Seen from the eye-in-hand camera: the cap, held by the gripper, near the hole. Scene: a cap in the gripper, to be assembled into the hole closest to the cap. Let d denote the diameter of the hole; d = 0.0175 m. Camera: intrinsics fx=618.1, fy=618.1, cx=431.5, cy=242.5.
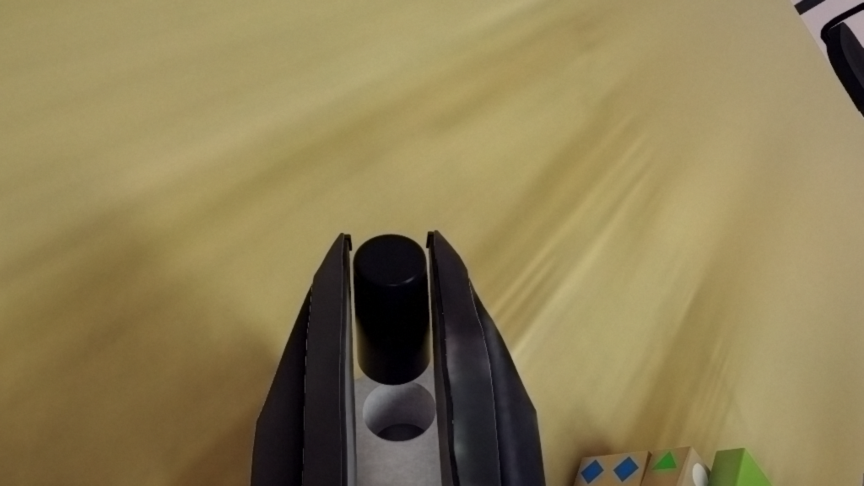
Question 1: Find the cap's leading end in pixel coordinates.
[394, 353]
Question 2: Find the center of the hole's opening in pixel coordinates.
[399, 409]
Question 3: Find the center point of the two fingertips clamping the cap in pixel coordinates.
[388, 240]
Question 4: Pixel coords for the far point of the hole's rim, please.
[397, 380]
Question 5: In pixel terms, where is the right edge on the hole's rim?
[435, 406]
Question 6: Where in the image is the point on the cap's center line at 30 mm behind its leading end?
[389, 259]
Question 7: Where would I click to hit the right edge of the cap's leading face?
[431, 351]
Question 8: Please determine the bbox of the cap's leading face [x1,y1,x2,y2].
[357, 324, 431, 385]
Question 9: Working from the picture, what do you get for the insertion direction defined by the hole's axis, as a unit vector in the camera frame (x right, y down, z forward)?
[0.01, 0.78, 0.63]
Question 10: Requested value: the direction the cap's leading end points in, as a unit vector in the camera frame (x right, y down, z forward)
[-0.02, 0.71, 0.70]
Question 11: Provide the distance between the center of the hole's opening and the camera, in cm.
15.3 cm
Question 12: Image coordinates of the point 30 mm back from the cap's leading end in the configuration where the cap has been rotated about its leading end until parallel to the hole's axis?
[387, 248]
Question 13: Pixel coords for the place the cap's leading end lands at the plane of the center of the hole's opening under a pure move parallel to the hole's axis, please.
[397, 408]
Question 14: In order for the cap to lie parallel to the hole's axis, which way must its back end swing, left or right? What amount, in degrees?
Left, 0.6°
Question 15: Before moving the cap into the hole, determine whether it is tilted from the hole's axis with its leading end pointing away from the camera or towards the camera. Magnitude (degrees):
Away, 5.7°
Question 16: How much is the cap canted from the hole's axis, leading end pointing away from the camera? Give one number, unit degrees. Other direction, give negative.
+5.7
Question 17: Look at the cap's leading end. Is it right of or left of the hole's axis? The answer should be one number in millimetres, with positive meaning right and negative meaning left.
0
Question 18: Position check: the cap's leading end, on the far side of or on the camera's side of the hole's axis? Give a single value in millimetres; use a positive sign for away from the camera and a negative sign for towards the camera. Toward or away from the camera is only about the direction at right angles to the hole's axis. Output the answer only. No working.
0
